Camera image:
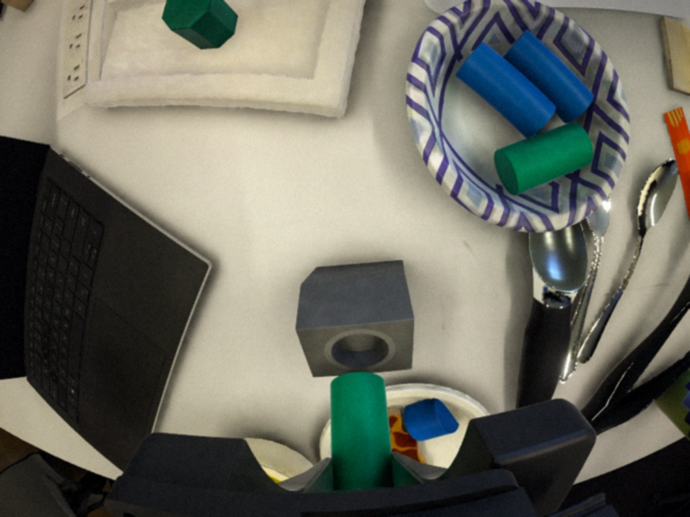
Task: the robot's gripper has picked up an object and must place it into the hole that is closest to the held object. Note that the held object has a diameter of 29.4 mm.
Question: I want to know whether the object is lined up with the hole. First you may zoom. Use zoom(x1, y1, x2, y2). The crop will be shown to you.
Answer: zoom(250, 280, 470, 500)
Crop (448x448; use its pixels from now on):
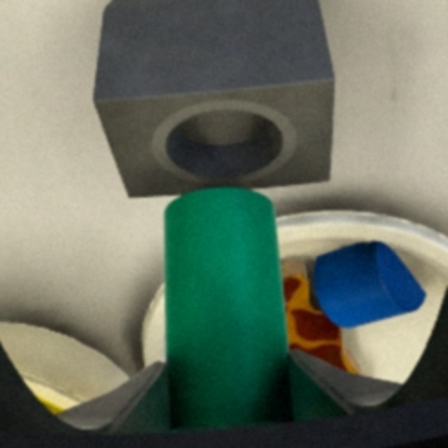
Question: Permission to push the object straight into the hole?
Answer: No. Swing the object's back end 5° to the near side, pivoting on its leading end. Shift the object 2.2 mm right and 10.8 mm to the near side. Then push it straight in.
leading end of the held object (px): (219, 211)
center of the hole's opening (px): (224, 145)
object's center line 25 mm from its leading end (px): (224, 299)
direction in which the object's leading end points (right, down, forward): [-0.03, -0.69, 0.73]
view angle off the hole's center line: 54°
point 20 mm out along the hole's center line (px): (227, 210)
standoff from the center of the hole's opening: 13.9 mm
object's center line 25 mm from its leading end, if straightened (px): (222, 296)
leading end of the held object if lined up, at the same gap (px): (226, 189)
